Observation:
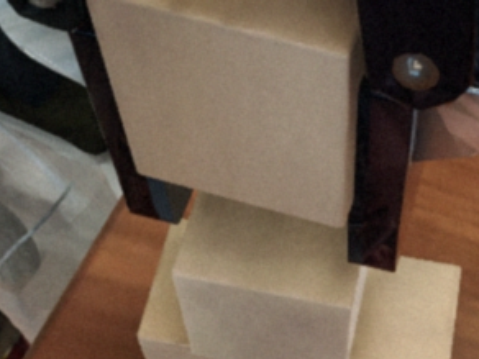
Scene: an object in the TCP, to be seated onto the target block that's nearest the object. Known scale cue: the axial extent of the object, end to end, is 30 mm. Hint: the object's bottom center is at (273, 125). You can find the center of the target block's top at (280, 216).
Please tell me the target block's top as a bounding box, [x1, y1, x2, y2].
[168, 131, 383, 309]
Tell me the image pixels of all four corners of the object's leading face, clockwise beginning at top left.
(211, 30), (400, 78), (342, 232), (135, 175)
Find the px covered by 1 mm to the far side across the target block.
5.0
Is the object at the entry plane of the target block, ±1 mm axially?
no
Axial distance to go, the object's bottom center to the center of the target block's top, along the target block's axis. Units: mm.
23.4 mm
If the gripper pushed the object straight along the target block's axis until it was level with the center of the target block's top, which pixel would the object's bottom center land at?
(277, 223)
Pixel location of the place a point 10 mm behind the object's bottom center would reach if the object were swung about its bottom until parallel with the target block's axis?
(270, 71)
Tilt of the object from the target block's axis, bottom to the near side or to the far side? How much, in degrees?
1.2° to the near side
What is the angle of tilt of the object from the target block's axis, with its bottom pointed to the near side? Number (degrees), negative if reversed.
1.2
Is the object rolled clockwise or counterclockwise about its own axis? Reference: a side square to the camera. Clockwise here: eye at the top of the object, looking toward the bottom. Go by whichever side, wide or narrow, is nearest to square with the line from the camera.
clockwise
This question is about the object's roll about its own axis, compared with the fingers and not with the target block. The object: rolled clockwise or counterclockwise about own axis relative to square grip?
clockwise
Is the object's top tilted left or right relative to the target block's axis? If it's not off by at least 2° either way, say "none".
none
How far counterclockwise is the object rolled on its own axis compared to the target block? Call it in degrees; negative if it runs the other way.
-6.1
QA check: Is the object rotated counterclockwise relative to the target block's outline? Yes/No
No
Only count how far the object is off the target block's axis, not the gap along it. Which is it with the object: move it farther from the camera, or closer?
Move it farther from the camera, 1.5 mm.
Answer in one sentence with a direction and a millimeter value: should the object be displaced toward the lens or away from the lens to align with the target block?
It should be displaced 1.5 mm away from the lens.
